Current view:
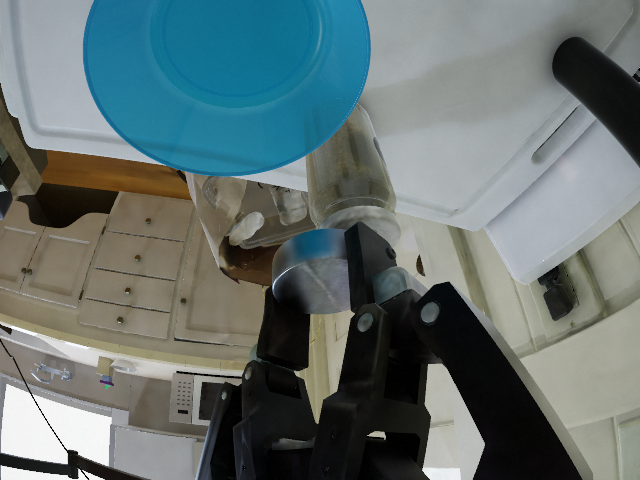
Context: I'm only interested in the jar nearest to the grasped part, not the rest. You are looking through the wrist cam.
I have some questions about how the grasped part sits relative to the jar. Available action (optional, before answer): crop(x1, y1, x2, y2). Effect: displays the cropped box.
crop(200, 110, 480, 390)
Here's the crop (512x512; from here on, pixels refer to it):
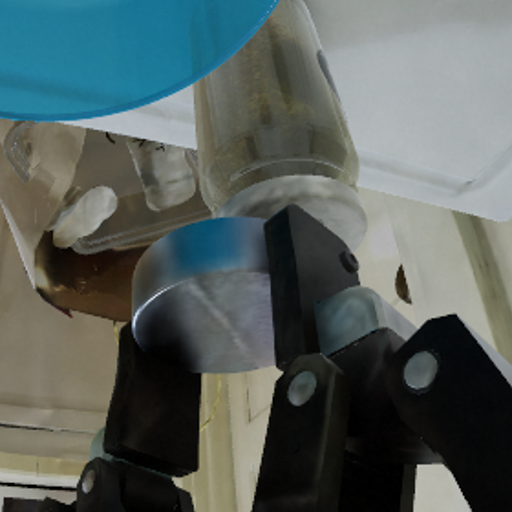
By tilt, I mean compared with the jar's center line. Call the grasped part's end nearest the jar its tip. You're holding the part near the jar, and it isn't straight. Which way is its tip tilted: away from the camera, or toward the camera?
away
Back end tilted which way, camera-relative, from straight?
Toward the camera.
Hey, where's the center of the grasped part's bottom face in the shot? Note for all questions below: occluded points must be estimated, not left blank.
(227, 279)
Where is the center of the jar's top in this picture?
(291, 242)
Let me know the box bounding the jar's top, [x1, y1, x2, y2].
[213, 193, 368, 281]
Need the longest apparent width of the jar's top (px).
157
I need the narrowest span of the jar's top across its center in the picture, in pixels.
85
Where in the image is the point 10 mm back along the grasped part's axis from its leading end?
(231, 315)
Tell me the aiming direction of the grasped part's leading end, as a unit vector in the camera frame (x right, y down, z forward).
[-0.08, -0.76, 0.65]
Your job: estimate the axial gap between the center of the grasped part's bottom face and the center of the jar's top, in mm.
7.9
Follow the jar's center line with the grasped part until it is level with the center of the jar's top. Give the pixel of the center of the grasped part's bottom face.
(225, 251)
